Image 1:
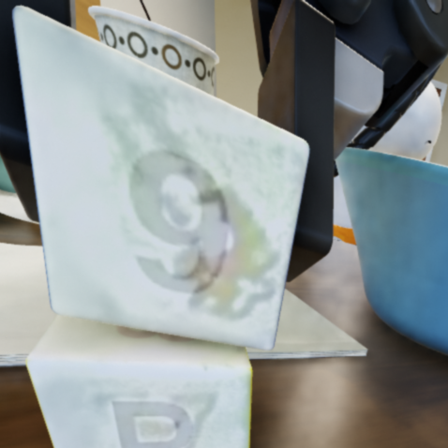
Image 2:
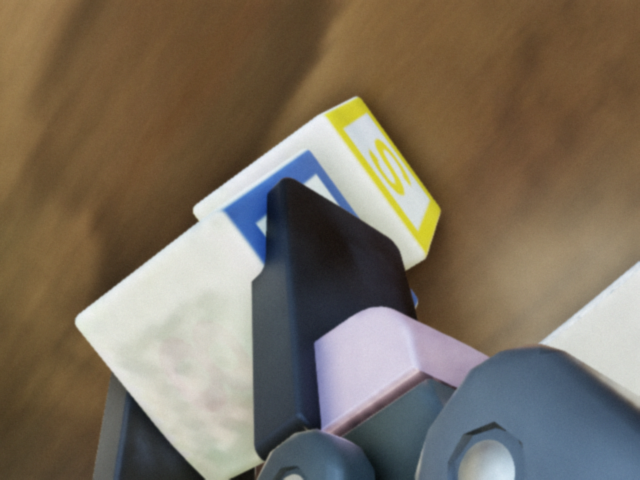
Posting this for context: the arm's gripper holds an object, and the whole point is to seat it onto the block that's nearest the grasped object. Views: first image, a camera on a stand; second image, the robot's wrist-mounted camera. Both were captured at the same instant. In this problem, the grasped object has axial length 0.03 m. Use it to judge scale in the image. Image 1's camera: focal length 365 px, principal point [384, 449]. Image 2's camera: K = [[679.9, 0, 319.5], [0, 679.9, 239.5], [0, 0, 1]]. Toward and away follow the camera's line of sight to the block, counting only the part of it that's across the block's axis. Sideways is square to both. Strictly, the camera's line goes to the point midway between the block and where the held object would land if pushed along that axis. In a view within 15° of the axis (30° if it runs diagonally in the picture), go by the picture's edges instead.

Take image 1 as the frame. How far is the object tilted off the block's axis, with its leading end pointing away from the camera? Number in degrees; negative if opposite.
-1
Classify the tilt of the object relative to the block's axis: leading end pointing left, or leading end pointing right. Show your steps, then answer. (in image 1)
Leading end at [178, 307]
30 mm back along its center line: [188, 100]
If it were straight, that would be at [157, 87]
The difference has a component of 32.6 px right
At about 8.52 px/mm, that's 32.6 / 8.52 = 3.8 mm
Its tail end leans asin(3.8 / 30) = 7° that way, so its leading end points left
=> Left
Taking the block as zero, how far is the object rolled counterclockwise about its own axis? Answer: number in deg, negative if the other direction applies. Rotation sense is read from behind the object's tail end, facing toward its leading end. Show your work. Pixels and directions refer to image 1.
Across its leading end, its midline runs from [74, 286] to [262, 325]
Matched to the block, that would run from [74, 286] to [262, 324]
So it's rolled about 1° clockwise
=> -1
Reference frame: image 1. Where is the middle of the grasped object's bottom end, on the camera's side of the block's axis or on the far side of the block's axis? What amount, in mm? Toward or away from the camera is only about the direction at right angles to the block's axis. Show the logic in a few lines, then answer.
Image 1: leading end at [178, 307], block at [154, 327]
Image 2: leading end at [296, 269], block at [304, 233]
Let g be the gap along the axis, d the offset away from image 1's camera, and s the offset to the right in image 1
s ≈ 4.2 mm
In image 1 it looks 3.7 mm out along the axis: 0.93 g + 0.35 d - 0.01 s = 3.7
In image 2 it looks 3.1 mm across the axis (right is positive): 0.99 d - 0.12 s = 3.1
Solving: g = 2.7 mm, d = 3.6 mm
=> Far side, 3.6 mm
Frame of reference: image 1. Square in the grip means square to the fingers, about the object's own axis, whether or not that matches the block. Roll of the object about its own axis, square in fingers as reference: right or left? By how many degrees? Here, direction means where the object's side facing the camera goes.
Left, 8°
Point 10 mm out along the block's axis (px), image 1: [146, 266]
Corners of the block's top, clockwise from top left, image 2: [188, 210], [320, 107], [429, 257], [290, 345]
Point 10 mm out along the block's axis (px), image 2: [288, 251]
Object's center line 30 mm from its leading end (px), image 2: [213, 363]
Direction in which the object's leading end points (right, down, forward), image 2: [0.32, -0.36, 0.88]
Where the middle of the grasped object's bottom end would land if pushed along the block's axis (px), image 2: [300, 264]
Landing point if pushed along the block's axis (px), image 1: [180, 322]
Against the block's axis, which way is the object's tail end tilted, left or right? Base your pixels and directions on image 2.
Left
